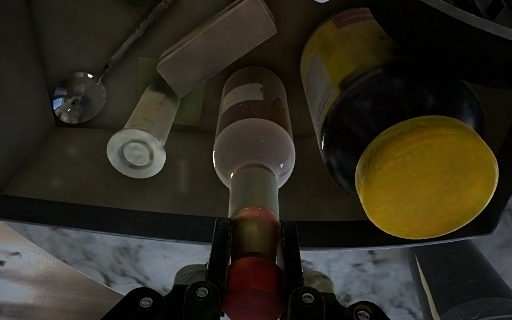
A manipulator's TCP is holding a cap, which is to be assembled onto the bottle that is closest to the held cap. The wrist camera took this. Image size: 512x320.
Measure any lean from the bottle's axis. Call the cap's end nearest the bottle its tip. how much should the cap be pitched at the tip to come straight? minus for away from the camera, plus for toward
-3°
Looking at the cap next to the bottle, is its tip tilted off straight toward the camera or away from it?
Its tip is tilted off toward the camera.
